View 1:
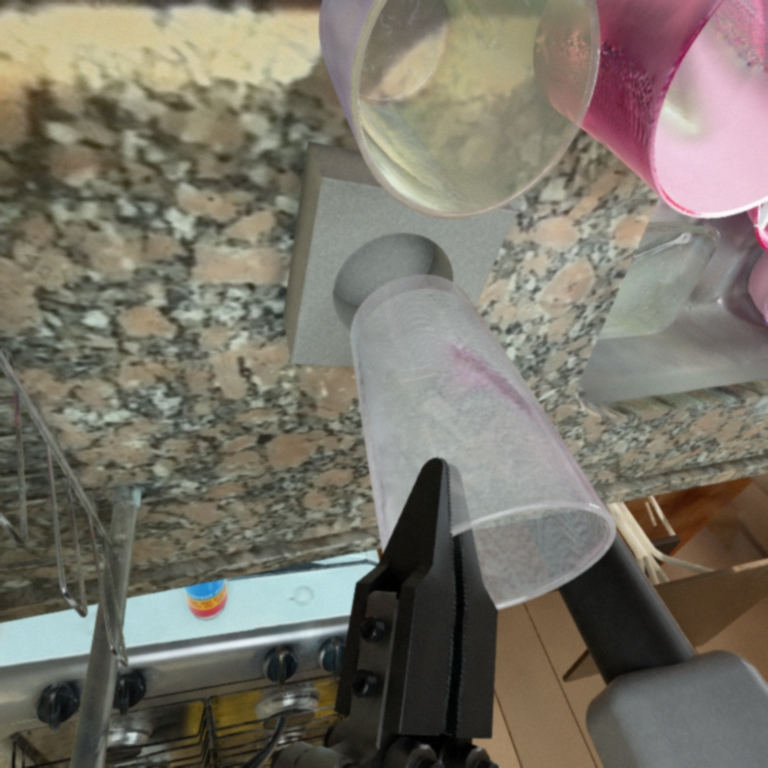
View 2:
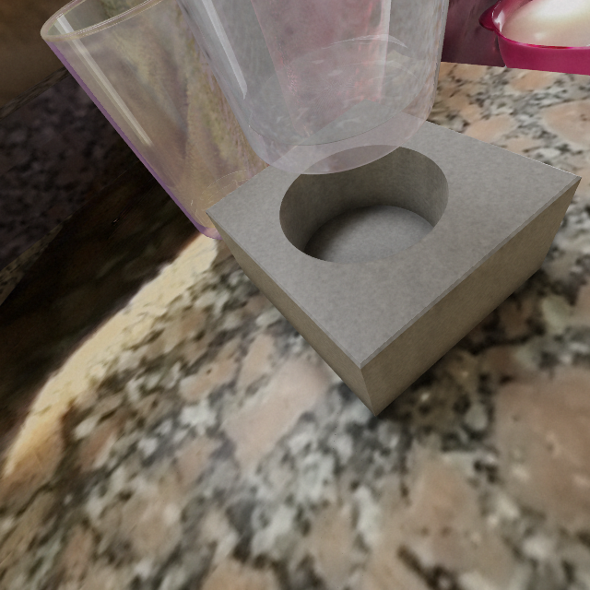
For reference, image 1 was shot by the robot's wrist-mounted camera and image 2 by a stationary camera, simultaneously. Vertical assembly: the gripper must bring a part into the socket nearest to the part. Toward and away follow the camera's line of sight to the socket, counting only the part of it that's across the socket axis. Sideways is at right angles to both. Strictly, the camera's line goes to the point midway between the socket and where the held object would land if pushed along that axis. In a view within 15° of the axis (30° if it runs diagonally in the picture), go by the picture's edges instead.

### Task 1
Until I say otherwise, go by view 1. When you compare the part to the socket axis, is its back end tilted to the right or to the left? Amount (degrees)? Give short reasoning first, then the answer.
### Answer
Leading end at x=411, y=325
50 mm back along its center line: x=442, y=408
If it were straight, that would be at x=447, y=403
The difference has a component of 6.6 px to the left
At about 2.7 px/mm, that's 6.6 / 2.7 = 2.4 mm
Its back end leans asin(2.4 / 50) = 3° that way, so its leading end points to the right
So: left, 3 deg

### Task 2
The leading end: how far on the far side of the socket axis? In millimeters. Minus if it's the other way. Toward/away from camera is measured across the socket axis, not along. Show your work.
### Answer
View 1: leading end at x=411, y=325, socket at x=394, y=291
View 2: leading end at x=336, y=113, socket at x=358, y=197
Let g be the gap along the axis, d the offset away from view 1's camera, and s the offset to the right in view 1
s ≈ 0.3 mm
In view 1 it looks 16.7 mm out along the axis: 0.58 g + 0.82 d = 16.7
In view 2 it looks 25.3 mm out along the axis: 0.75 g - 0.19 d + 0.63 s = 25.3
Solving: g = 32.8 mm, d = -2.8 mm
So: -2.8

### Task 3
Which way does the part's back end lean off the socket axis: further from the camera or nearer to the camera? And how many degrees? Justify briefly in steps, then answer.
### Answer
Leading end at x=411, y=325
50 mm back along its center line: x=442, y=408
If it were straight, that would be at x=447, y=403
The difference has a component of 2.0 px further from the camera
At about 1.75 px/mm, that's 2.0 / 1.75 = 1.1 mm
Its back end leans asin(1.1 / 50) = 1° that way, so its leading end points nearer to the camera
So: further, 1 deg
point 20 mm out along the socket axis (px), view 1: x=404, y=314
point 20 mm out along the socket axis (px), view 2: x=350, y=150
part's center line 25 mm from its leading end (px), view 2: x=320, y=18
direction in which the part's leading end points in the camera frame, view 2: [0.26, 0.50, 0.82]
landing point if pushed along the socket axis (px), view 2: x=351, y=196
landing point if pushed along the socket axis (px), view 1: x=393, y=287

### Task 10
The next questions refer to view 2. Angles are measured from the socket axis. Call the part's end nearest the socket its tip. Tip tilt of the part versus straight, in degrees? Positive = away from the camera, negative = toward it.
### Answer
+3°

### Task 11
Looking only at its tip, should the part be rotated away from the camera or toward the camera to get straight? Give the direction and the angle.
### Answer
Toward the camera, 3°

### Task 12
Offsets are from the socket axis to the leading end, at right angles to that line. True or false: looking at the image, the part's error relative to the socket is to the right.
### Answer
False

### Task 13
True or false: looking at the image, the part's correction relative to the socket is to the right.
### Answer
True
